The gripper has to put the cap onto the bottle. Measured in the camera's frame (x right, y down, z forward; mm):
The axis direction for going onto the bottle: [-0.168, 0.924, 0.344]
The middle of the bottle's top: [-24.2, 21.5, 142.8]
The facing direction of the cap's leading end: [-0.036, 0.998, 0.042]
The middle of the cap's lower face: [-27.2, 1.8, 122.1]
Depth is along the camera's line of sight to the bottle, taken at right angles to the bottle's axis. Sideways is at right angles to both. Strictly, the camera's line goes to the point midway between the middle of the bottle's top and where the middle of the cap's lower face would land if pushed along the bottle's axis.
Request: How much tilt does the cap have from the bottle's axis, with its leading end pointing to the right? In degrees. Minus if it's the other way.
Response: 5
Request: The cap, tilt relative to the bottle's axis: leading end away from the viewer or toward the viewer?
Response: Toward
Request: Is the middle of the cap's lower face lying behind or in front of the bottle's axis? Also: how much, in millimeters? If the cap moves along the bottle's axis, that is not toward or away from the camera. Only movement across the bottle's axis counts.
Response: In front, 11 mm
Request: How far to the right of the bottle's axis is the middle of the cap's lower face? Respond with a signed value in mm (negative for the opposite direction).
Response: -9
